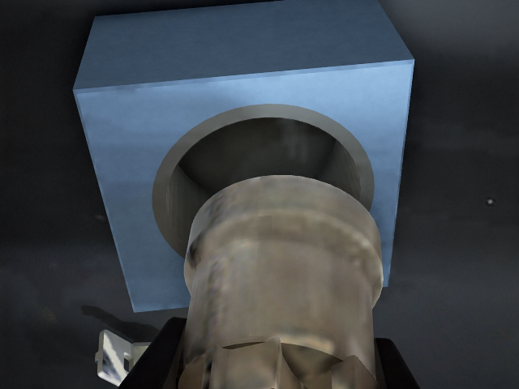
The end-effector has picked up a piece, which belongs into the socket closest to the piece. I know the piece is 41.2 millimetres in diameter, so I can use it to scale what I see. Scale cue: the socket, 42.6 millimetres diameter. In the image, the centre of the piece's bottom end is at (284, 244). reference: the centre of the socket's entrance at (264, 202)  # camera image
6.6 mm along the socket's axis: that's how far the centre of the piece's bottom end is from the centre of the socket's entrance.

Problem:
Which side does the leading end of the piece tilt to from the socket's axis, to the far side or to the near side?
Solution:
near side
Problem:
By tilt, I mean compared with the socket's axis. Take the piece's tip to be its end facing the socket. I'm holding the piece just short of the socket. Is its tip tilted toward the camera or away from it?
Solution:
Toward the camera.
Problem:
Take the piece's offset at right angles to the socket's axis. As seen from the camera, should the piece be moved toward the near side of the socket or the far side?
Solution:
near
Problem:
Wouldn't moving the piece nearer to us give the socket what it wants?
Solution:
Yes
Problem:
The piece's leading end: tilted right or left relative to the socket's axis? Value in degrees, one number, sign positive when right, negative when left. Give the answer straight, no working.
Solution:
10
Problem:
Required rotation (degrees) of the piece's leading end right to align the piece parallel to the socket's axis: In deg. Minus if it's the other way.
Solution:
-10
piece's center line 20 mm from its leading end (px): (279, 321)
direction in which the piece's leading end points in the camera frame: [0.08, -0.67, 0.74]
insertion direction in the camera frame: [-0.09, -0.62, 0.78]
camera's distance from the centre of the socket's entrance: 13.2 cm
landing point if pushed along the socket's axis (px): (281, 224)
